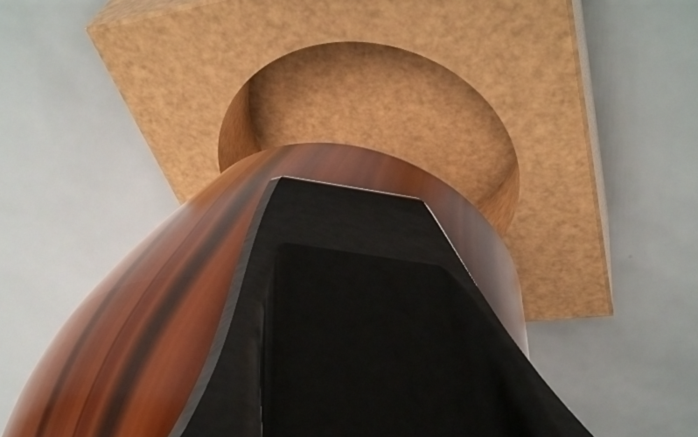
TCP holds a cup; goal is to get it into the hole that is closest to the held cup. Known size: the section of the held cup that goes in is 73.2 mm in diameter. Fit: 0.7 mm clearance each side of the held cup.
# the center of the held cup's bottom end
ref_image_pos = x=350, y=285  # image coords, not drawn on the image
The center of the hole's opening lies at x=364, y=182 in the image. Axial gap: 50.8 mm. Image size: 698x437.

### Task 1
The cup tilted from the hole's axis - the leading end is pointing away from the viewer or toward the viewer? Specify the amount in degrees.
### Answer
1° away

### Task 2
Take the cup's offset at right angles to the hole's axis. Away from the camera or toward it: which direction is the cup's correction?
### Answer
Away from the camera.

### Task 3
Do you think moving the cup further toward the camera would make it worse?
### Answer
Yes

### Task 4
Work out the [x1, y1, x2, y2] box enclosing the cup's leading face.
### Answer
[192, 138, 522, 399]

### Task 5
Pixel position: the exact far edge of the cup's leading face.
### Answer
x=320, y=385

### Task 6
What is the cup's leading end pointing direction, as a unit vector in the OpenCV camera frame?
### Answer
[0.27, -0.65, 0.71]

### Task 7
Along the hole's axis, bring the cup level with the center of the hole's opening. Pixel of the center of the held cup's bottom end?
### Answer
x=391, y=134

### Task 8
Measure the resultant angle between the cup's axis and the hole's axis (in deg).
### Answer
5
